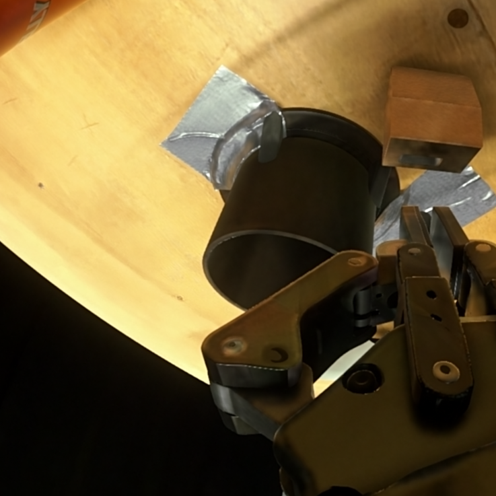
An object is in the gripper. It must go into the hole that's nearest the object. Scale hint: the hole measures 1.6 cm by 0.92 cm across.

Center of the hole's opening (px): (420, 160)
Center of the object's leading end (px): (420, 211)
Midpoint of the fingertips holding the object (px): (423, 227)
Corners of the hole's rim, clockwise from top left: (403, 154), (441, 158), (436, 166), (399, 162)
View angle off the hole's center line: 68°
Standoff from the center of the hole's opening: 19.2 mm
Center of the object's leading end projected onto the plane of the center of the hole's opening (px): (422, 170)
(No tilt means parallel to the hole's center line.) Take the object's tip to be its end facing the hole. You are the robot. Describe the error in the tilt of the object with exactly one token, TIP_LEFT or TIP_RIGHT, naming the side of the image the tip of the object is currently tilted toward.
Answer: TIP_LEFT
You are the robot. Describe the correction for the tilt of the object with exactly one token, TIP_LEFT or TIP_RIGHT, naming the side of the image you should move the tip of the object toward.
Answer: TIP_RIGHT
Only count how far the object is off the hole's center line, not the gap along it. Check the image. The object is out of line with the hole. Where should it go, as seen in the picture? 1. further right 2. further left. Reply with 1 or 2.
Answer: 2
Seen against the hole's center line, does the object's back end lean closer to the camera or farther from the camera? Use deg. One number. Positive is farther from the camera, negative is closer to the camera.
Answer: -1
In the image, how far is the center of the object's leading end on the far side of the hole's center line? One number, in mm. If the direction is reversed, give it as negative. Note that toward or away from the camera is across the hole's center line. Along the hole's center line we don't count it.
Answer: 11.6
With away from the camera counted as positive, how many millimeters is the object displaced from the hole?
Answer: 11.6 mm
